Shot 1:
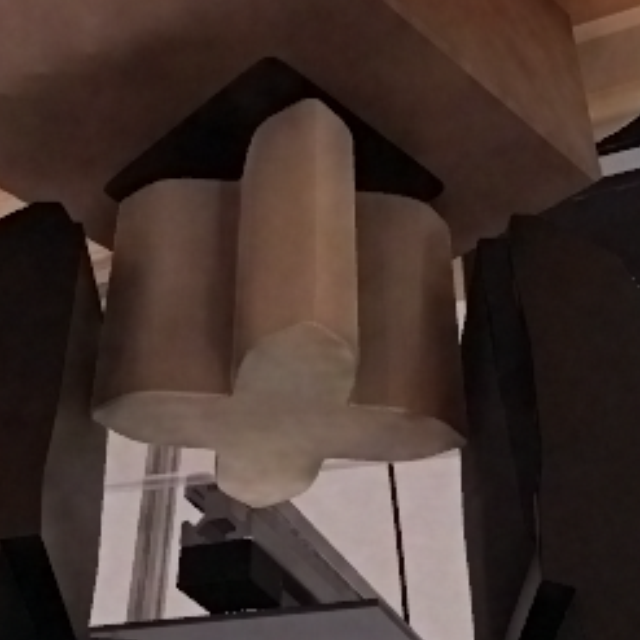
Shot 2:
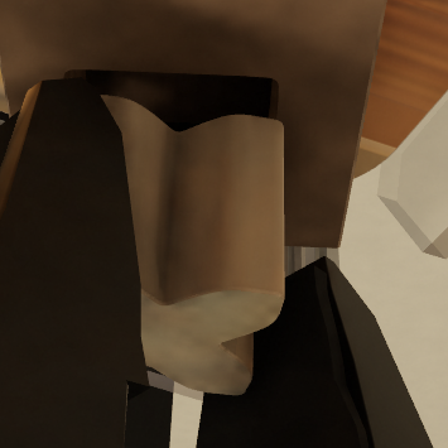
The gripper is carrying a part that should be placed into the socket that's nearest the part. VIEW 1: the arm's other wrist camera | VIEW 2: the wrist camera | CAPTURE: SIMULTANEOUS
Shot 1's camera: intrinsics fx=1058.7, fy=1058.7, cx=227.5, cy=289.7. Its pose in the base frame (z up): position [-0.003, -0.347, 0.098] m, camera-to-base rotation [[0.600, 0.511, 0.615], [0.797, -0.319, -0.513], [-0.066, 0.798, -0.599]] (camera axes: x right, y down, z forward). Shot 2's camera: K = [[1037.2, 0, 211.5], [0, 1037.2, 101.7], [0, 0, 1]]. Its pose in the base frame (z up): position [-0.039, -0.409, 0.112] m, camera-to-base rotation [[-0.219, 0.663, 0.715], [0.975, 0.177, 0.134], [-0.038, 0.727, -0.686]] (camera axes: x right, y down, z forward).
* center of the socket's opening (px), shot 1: (271, 189)
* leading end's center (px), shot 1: (284, 215)
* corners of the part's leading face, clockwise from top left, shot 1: (112, 202), (314, 90), (455, 229), (262, 312)
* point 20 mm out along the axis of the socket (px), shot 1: (262, 353)
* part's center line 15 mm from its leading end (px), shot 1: (281, 339)
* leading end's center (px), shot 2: (169, 165)
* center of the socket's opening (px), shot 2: (171, 142)
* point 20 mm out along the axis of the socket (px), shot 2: (160, 274)
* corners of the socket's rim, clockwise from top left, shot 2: (61, 68), (280, 77), (267, 206), (77, 198)
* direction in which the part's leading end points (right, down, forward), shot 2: [0.04, -0.74, 0.67]
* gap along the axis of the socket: 2 mm
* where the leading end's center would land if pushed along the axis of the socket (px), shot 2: (170, 152)
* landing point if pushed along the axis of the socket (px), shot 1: (285, 199)
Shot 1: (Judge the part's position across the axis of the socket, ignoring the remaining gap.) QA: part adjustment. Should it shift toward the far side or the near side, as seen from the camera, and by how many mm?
Near side, 2 mm
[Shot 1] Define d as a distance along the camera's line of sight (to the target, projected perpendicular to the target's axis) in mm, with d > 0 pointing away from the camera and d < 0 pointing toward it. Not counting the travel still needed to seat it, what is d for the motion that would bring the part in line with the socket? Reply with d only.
-2
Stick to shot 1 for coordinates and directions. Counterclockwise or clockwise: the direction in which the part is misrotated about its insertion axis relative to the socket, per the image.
clockwise
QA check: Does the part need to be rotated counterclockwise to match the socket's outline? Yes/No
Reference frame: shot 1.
Yes
